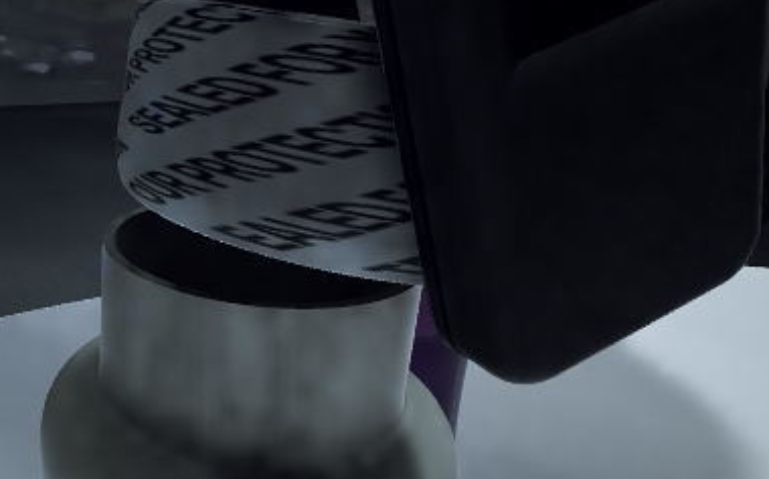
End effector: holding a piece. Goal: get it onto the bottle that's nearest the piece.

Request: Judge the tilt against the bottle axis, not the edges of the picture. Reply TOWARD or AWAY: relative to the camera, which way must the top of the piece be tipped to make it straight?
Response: TOWARD
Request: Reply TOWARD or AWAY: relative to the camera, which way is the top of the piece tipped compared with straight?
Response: AWAY
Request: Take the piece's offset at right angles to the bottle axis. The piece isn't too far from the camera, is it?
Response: No, it isn't.
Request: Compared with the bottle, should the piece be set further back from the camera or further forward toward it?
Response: Further back
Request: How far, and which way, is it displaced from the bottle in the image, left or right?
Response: 5.9 mm right
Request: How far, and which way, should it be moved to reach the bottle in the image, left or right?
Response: 5.9 mm left
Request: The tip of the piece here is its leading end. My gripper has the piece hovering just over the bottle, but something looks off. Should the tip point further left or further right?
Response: Further right.
